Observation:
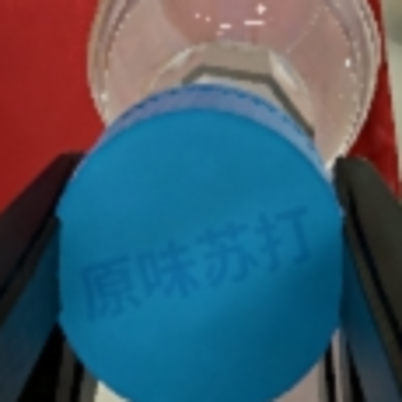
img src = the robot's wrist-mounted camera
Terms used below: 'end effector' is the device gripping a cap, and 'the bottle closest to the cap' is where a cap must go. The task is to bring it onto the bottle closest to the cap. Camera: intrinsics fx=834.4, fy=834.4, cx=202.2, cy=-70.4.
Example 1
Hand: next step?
Swing the cap's back end 10° away from the viewer, pivoting on its leading end. Shift the cap 1.6 mm to the right and 2.5 mm toward the viewer. Then push it straight on.
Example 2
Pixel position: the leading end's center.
(204, 215)
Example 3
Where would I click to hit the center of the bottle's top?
(223, 153)
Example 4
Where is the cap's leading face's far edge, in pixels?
(190, 350)
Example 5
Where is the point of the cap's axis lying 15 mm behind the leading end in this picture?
(199, 251)
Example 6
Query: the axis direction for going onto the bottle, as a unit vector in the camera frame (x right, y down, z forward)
[0.05, -0.07, 1.00]
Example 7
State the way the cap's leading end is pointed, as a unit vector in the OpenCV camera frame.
[0.03, 0.10, 0.99]
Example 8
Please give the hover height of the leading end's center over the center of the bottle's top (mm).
15.5 mm
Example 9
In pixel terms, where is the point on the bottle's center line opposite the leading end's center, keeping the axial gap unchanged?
(220, 197)
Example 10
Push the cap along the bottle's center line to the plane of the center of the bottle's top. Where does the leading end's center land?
(210, 169)
